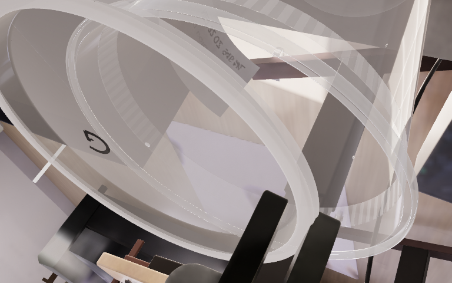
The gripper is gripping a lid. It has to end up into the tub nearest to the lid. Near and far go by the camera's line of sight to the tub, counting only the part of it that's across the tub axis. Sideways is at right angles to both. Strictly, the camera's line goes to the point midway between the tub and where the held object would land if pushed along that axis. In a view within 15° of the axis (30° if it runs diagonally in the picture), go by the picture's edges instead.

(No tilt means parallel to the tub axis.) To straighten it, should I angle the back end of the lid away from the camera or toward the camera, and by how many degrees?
Away from the camera, 3 degrees
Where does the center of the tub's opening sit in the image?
[221, 162]
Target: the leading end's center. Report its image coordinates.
[148, 143]
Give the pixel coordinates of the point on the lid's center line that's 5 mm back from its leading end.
[139, 154]
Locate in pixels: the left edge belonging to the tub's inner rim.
[75, 66]
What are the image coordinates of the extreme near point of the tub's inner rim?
[305, 73]
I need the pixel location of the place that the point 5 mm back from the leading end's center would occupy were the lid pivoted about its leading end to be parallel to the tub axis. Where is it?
[139, 155]
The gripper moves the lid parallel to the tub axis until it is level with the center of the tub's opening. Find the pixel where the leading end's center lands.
[158, 129]
